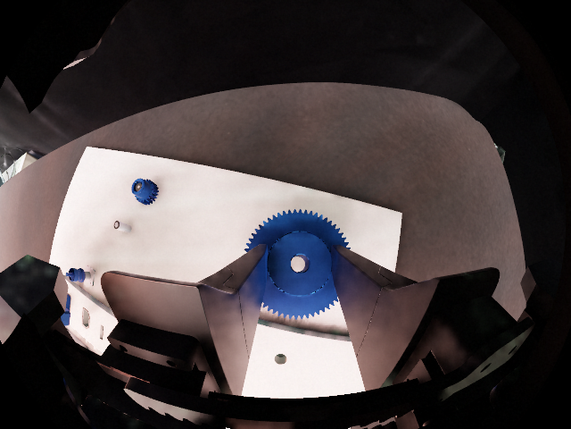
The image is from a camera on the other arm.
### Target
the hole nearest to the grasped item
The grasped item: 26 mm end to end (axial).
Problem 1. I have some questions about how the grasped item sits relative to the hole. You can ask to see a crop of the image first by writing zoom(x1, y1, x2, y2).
zoom(20, 270, 120, 370)
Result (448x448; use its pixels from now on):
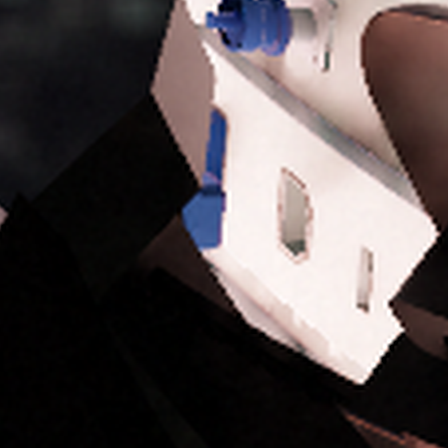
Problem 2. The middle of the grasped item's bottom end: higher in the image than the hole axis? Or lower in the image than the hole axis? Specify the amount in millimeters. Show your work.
Leading end at (214, 213), hole at (294, 219)
Gap along the axis ≈ 21.2 mm
Pushed straight in, it lands at (279, 205)
Its miss has a component of 16.8 px toward the top of the picture
Scale that way ≈ 4.32 px/mm
Offset = 16.8 / 4.32 = 3.9 mm
Answer: Higher, 3.9 mm
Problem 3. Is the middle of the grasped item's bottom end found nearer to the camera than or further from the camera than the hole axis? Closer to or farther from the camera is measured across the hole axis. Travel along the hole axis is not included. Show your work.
Leading end at (214, 213), hole at (294, 219)
Gap along the axis ≈ 21.2 mm
Pushed straight in, it lands at (279, 205)
Its miss has a component of 10.7 px further from the camera
Scale that way ≈ 2.14 px/mm
Offset = 10.7 / 2.14 = 5.0 mm
Answer: Further
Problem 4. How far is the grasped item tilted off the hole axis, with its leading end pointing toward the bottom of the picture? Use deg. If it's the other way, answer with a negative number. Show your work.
Leading end at (214, 213)
10 mm back along its center line: (182, 214)
If it were straight, that would be at (182, 217)
The difference has a component of 3.1 px toward the top of the picture
At about 4.77 px/mm, that's 3.1 / 4.77 = 0.6 mm
Its tail end leans asin(0.6 / 10) = 3° that way, so its leading end points toward the bottom of the picture
Answer: 3
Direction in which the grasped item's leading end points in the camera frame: [-0.06, 0.33, 0.94]
